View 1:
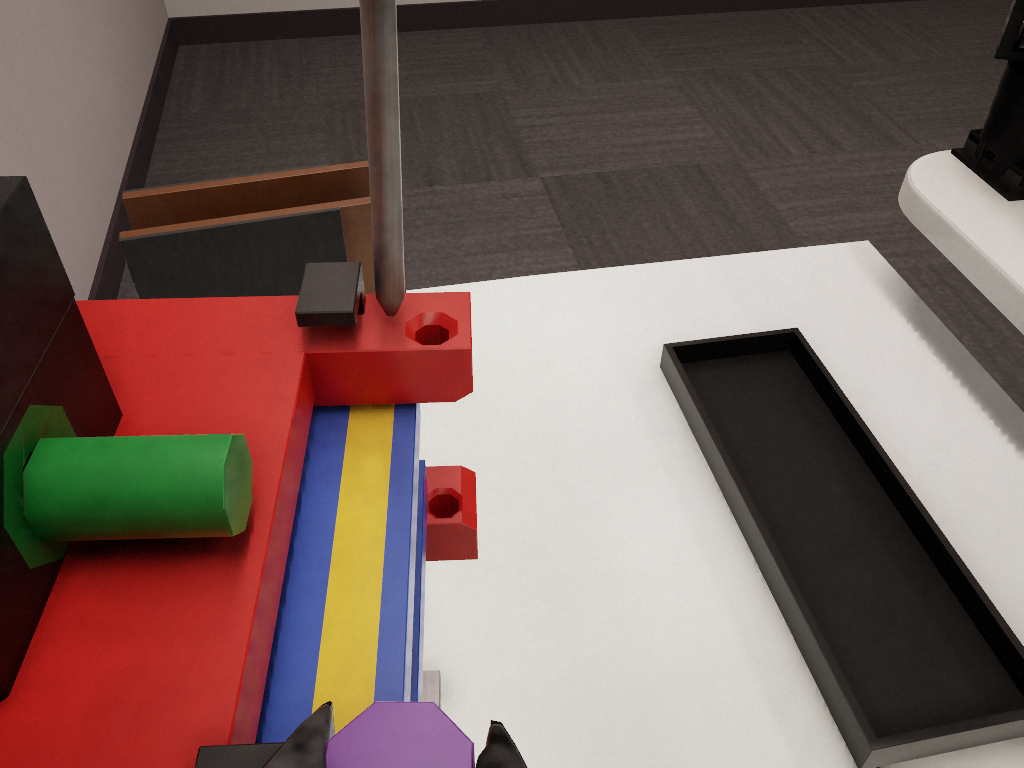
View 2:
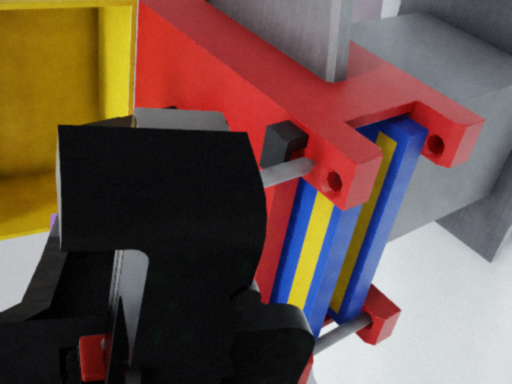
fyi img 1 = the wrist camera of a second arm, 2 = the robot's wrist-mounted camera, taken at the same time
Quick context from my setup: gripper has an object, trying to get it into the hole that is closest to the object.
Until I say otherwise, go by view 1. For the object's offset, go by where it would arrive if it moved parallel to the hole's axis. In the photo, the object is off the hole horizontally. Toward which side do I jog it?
The right side

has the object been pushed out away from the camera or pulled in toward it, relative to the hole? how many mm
pushed out away from the camera, 4.2 mm

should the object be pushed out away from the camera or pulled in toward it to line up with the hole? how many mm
pulled in toward the camera, 4.2 mm

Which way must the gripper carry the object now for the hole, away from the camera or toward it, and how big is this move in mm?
Toward the camera, 4.2 mm.

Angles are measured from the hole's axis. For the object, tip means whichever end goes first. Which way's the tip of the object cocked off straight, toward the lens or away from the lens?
Toward

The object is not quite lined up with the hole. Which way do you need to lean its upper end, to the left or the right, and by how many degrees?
To the left, 3°
